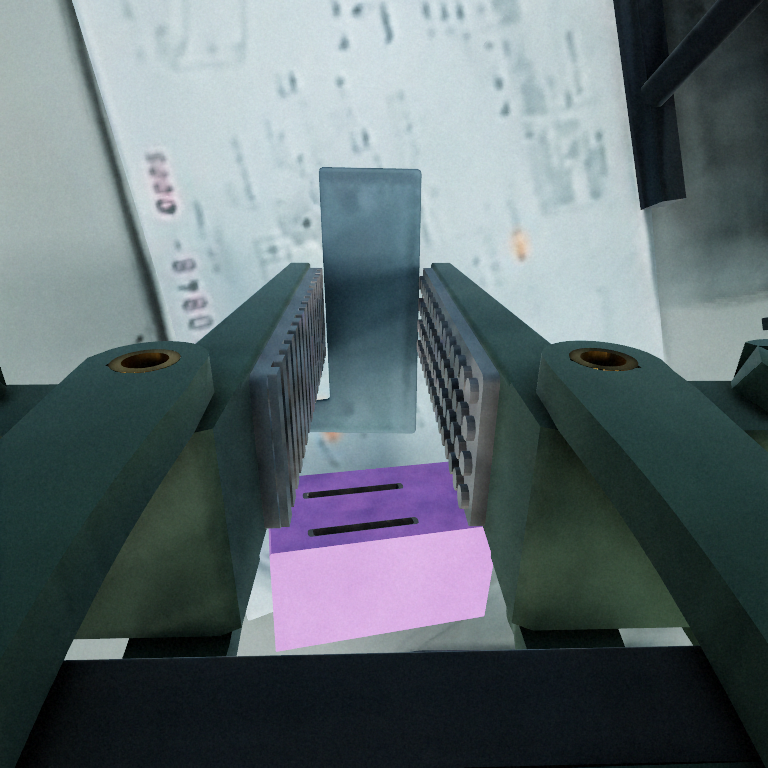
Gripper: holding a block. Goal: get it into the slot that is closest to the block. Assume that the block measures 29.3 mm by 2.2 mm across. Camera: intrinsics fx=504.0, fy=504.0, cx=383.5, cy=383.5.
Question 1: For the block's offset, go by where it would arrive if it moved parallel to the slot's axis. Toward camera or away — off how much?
1.6 mm toward the camera.

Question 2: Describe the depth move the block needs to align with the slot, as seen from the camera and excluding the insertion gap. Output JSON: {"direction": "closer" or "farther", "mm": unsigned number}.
{"direction": "farther", "mm": 1.6}

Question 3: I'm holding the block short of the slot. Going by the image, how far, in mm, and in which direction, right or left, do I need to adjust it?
1.6 mm, right

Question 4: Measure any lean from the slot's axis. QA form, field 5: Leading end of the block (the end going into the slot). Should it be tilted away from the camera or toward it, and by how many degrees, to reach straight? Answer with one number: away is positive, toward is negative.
4°

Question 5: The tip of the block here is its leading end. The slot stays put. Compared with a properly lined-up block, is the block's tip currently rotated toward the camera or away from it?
The tip is rotated 4° toward the camera.

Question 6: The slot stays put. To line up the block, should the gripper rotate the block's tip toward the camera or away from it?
Rotate the tip 4° away from the camera.

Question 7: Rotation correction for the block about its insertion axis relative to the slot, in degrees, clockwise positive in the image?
-13
